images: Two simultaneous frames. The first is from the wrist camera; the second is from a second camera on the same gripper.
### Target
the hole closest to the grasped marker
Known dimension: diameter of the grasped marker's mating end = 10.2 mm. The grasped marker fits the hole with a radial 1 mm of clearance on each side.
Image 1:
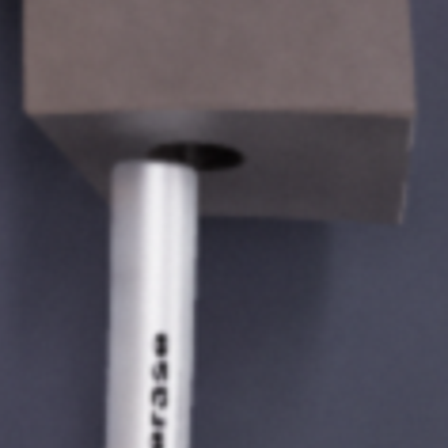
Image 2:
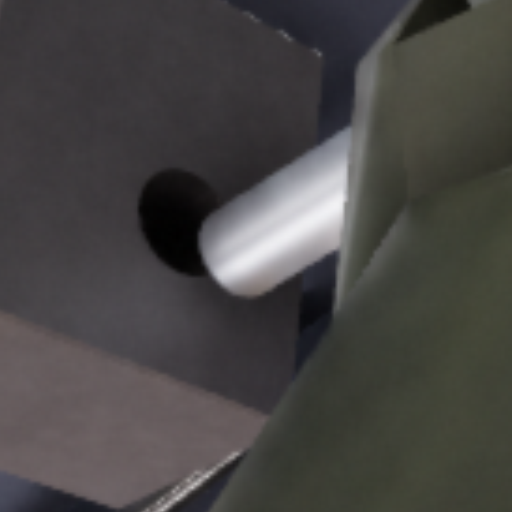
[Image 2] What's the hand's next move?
Tilt the grasped marker's rear end 3° toward the bottom of the picture and 6° nearer to the camera, pivoting on its leading end. Move the grasped marker 5.6 mm toward the top of the picture and 1.1 mm nearer to the camera. Then guide it straight in.
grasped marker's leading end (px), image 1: [154, 165]
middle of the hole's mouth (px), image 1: [195, 156]
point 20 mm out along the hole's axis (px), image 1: [196, 309]
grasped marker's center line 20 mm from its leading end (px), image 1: [151, 323]
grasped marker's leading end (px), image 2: [232, 256]
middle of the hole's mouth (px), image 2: [186, 222]
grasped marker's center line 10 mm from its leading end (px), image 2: [299, 214]
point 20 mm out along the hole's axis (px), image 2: [316, 151]
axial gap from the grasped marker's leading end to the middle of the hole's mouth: 2.2 mm
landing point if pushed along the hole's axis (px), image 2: [218, 264]
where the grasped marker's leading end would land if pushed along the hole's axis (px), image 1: [153, 149]
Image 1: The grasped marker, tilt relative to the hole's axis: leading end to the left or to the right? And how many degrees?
1° right
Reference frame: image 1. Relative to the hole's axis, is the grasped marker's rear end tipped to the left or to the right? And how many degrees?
1° left
